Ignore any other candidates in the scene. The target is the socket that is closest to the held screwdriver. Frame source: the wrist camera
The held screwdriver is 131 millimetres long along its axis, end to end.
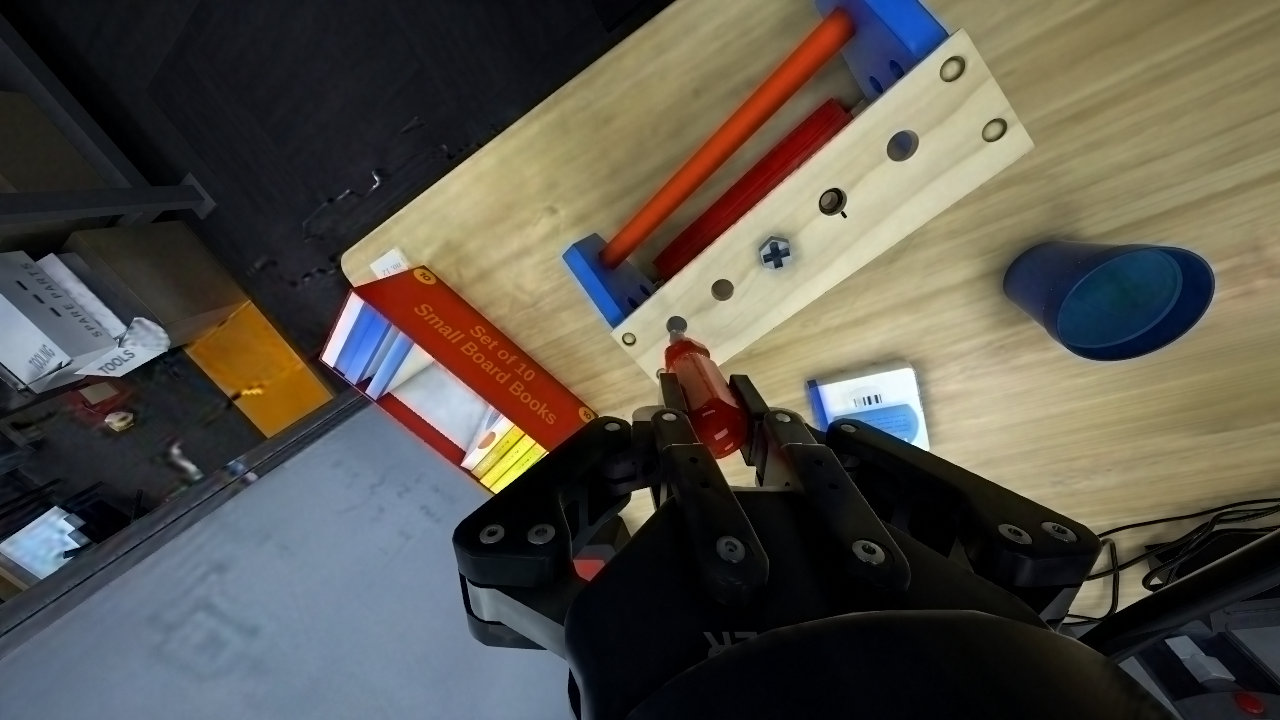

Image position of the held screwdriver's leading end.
(674, 332)
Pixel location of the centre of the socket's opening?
(676, 325)
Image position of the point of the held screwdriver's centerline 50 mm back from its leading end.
(685, 357)
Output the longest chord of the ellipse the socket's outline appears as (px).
21 px
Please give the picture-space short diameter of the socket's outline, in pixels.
19 px
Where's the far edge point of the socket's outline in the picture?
(673, 334)
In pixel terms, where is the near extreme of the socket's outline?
(680, 316)
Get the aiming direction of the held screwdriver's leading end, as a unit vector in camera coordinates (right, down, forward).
[-0.03, -0.34, 0.94]
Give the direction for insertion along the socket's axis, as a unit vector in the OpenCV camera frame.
[0.21, -0.44, 0.87]
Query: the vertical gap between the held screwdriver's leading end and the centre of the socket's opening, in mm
18.1 mm
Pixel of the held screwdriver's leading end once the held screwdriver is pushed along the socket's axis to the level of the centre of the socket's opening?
(678, 322)
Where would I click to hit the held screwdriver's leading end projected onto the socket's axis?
(673, 335)
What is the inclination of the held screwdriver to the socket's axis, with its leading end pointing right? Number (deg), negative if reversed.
-12
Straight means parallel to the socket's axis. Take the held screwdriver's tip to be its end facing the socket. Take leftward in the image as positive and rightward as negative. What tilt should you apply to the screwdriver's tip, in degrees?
-12°
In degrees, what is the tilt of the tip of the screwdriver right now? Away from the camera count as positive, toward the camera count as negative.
+10°
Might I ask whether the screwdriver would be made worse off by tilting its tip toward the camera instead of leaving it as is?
No
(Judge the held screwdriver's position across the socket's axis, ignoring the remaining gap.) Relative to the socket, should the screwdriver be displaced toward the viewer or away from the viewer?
Away from the viewer
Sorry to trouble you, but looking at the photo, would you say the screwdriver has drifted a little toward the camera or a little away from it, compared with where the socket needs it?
toward
